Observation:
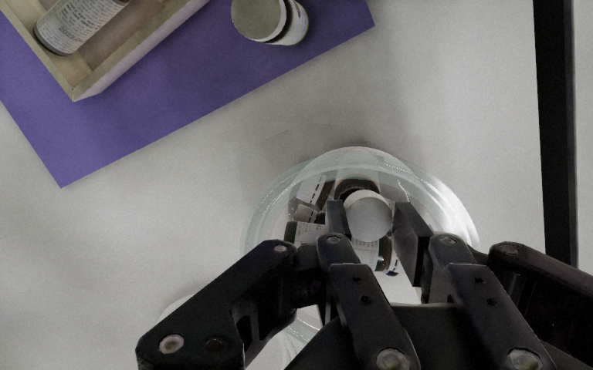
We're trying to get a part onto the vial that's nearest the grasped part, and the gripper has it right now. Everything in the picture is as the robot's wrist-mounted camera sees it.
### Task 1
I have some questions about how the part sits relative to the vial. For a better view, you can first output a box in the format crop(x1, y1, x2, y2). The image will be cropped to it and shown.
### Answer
crop(300, 150, 400, 250)
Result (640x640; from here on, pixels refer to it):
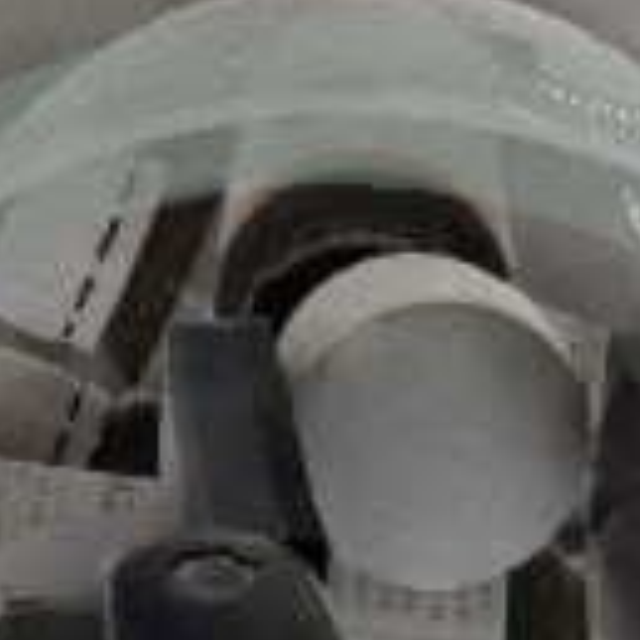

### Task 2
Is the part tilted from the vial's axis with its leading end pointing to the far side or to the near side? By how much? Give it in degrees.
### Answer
far side, 6°

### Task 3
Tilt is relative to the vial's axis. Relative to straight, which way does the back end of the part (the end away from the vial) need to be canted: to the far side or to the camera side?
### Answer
Far side

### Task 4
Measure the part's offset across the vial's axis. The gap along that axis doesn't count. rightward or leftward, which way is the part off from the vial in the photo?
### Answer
rightward

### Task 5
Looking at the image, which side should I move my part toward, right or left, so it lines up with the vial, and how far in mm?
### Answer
Left, 3.4 mm

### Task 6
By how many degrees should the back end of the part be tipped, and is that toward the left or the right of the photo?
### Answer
8°, toward the left.

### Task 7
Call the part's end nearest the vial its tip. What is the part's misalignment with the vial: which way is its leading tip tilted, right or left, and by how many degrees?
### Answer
Left, 8 degrees

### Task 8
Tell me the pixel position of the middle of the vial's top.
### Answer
(361, 357)

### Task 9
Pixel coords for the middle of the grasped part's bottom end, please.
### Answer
(407, 387)

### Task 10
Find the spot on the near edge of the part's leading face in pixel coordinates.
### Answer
(406, 251)

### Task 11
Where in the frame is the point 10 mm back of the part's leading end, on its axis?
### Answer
(429, 431)

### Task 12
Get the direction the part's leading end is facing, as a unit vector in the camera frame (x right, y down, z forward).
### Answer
[0.02, -0.24, 0.97]

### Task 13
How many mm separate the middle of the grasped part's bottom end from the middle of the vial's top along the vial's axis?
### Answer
4.5 mm

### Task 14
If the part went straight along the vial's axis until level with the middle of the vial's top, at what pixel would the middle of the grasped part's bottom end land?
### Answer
(407, 363)

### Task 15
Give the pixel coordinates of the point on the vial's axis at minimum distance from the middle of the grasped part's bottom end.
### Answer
(360, 381)
